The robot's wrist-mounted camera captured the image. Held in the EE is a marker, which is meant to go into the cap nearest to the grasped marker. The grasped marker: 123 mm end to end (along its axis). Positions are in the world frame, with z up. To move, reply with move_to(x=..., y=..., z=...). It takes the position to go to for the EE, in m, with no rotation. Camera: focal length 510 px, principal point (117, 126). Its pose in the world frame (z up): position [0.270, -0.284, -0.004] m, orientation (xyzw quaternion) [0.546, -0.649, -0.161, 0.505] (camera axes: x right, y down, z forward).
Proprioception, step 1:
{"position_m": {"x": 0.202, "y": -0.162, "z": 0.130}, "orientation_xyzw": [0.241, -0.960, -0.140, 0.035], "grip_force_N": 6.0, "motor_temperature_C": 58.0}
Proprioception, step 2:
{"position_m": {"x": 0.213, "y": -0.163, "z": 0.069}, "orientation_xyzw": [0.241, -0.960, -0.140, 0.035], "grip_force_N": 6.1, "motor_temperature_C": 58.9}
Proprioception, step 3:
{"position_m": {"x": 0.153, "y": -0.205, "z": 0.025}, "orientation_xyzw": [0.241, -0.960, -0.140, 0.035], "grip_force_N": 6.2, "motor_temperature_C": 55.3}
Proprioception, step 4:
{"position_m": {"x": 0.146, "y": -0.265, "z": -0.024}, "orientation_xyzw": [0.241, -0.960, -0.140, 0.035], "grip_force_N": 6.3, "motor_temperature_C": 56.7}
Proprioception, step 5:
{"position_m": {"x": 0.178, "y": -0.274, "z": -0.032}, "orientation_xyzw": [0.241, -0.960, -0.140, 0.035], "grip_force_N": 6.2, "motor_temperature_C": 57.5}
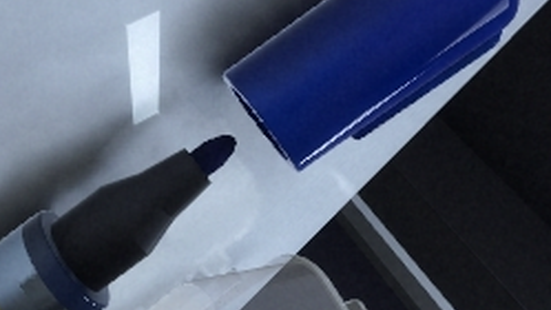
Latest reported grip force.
6.2 N
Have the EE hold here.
move_to(x=0.178, y=-0.274, z=-0.032)
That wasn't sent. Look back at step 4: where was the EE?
{"x": 0.146, "y": -0.265, "z": -0.024}
